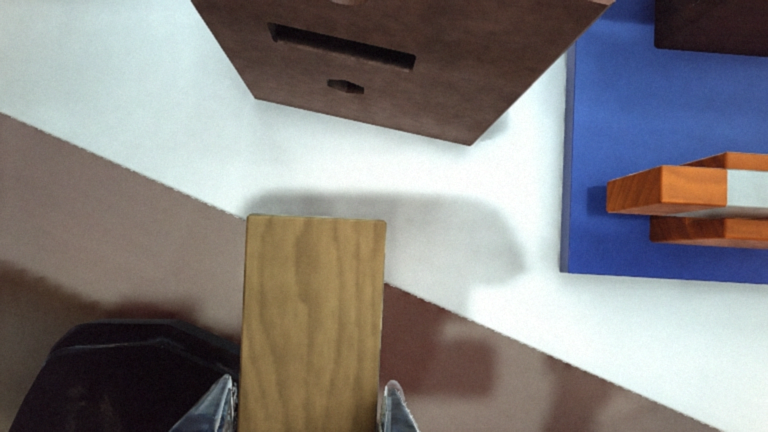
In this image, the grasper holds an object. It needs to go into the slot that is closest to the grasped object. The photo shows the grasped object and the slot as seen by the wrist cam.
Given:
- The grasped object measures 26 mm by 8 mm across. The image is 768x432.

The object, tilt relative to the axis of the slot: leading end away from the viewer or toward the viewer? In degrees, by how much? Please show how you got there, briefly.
If it were straight, the object would be seen about 87° from end-on
It's seen about 92° from end-on
Its rear end leans 92 - 87 = 5° away from the viewer, so its leading end points toward the viewer
Answer: 5° toward
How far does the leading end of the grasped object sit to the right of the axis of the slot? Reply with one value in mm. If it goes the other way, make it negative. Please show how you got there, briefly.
Leading end at [317, 216], slot at [342, 48]
Gap along the axis ≈ 32.5 mm
Pushed straight in, it lands at [353, 54]
Its miss has a component of 12.5 px to the right
Scale that way ≈ 5.19 px/mm
Offset = 12.5 / 5.19 = 2.4 mm
Answer: 2.4
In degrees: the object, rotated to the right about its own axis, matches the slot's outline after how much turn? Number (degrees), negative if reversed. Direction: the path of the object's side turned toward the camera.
-7
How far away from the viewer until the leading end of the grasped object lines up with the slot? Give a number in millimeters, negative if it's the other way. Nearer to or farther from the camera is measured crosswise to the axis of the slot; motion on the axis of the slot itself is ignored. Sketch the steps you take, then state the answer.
Leading end at [317, 216], slot at [342, 48]
Gap along the axis ≈ 32.5 mm
Pushed straight in, it lands at [353, 54]
Its miss has a component of 3.4 px away from the viewer
Scale that way ≈ 1.76 px/mm
Offset = 3.4 / 1.76 = 1.9 mm
Answer: -1.9
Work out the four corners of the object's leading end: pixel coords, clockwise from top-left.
[246, 214], [249, 212], [381, 218], [387, 220]
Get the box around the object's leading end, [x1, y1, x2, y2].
[246, 212, 387, 220]
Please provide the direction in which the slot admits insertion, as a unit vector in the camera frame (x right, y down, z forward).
[0.21, -0.97, 0.08]
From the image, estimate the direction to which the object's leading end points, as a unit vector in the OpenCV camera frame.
[0.05, -1.00, -0.03]
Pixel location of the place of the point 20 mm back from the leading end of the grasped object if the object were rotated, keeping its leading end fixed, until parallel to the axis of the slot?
[294, 319]
